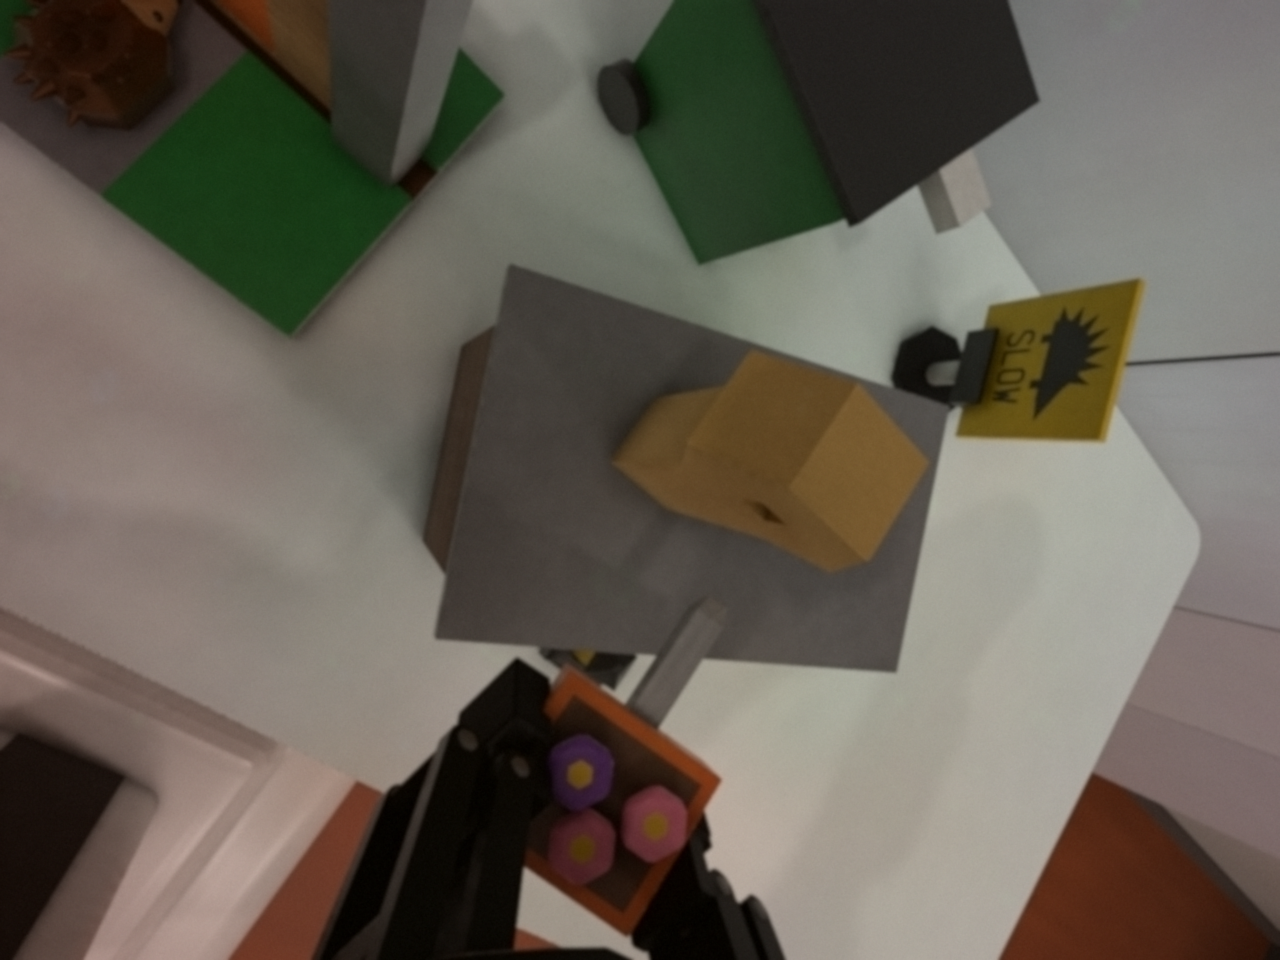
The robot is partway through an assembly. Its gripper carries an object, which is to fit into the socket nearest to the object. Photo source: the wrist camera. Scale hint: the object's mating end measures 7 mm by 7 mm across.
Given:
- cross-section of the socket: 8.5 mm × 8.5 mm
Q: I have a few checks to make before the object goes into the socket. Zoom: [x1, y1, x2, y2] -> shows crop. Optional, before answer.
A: [630, 440, 930, 740]
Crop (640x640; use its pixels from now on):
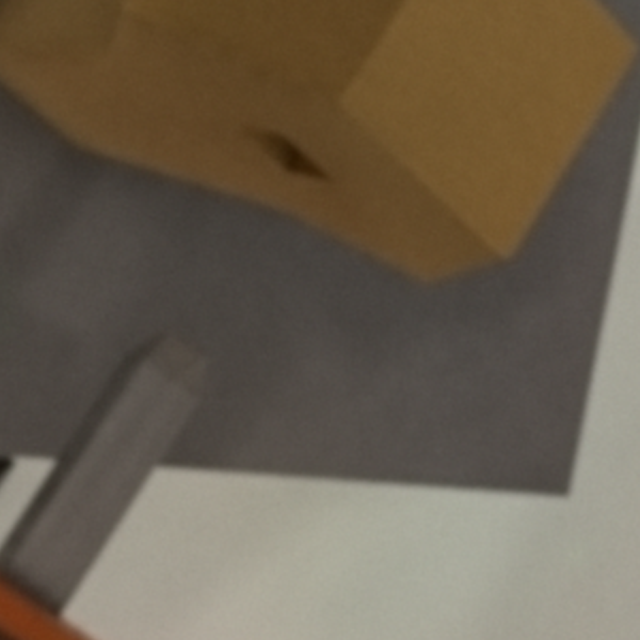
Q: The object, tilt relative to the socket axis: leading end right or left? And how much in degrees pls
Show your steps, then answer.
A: Leading end at (182, 344)
30 mm back along its center line: (9, 610)
If it were straight, that would be at (9, 608)
The difference has a component of 1.7 px right
At about 10.82 px/mm, that's 1.7 / 10.82 = 0.2 mm
Its rear end leans asin(0.2 / 30) = 0° that way
Answer: 0°
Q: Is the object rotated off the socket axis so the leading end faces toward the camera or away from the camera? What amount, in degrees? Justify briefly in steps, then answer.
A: If it were straight, the object would be seen about 84° from end-on
It's seen about 82° from end-on
Its rear end leans 84 - 82 = 2° toward the camera, so its leading end points away from the camera
Answer: 2° away
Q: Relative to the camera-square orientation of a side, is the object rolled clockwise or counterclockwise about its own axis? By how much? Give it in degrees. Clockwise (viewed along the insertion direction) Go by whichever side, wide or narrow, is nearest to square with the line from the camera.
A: 14° clockwise
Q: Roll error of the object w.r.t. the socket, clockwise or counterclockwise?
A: counterclockwise
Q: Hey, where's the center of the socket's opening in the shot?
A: (285, 153)
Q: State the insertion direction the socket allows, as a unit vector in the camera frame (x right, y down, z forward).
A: [0.57, -0.80, 0.19]
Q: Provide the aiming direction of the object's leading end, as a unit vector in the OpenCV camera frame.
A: [0.57, -0.79, 0.22]
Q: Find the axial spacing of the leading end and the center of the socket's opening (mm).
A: 22.0
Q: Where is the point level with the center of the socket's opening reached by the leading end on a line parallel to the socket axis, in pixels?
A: (301, 163)
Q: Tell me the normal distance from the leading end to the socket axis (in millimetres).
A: 1.9
